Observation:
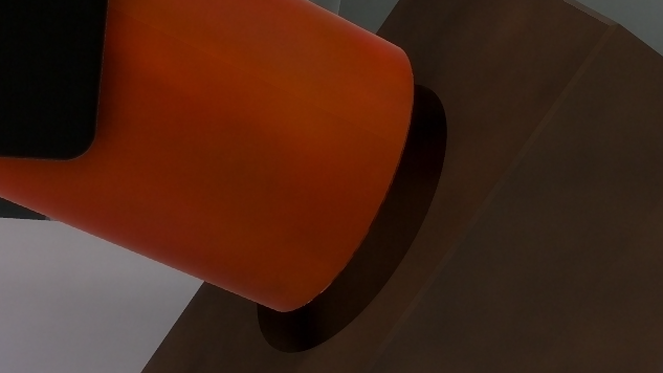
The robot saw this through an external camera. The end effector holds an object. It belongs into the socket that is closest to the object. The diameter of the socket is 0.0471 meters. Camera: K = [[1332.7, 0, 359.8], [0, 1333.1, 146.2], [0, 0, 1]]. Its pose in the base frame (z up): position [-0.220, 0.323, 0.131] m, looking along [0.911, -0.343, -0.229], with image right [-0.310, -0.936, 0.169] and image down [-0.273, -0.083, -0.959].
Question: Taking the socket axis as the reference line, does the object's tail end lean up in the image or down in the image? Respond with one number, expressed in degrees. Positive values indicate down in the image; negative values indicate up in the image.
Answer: 6

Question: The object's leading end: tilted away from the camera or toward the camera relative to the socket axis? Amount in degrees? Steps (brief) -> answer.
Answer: Leading end at (334, 176)
30 mm back along its center line: (163, 97)
If it were straight, that would be at (175, 80)
The difference has a component of 3.0 px away from the camera
At about 1.87 px/mm, that's 3.0 / 1.87 = 1.6 mm
Its tail end leans asin(1.6 / 30) = 3° that way, so its leading end points toward the camera
=> Toward, 3°

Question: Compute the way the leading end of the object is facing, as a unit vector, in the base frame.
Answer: [-0.04, -0.95, -0.32]

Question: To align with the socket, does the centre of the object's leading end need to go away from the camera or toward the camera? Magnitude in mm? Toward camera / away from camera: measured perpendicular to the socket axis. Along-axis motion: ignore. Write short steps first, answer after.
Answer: Leading end at (334, 176), socket at (346, 214)
Gap along the axis ≈ 4.3 mm
Pushed straight in, it lands at (356, 189)
Its miss has a component of 4.6 px away from the camera
Scale that way ≈ 2.69 px/mm
Offset = 4.6 / 2.69 = 1.7 mm
=> Toward, 1.7 mm

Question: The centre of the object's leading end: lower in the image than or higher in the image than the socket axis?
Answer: Higher

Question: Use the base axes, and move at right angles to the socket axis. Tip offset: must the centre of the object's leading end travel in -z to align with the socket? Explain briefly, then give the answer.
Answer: Move down in the image ≈ 4.1 mm, along [-0.11, 0.42, -0.90]
Move away from the camera ≈ -1.7 mm, along [0.99, 0.05, -0.10]
z: 4.1 × -0.9 + -1.7 × -0.1 = -3.5 mm
=> Yes

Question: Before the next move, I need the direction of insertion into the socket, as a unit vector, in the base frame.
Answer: [0.00, -0.90, -0.43]

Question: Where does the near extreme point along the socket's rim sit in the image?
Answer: (406, 252)

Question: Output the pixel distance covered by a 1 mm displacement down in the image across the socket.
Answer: 6.4

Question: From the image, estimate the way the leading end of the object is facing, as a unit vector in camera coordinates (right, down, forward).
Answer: [0.84, 0.40, 0.36]
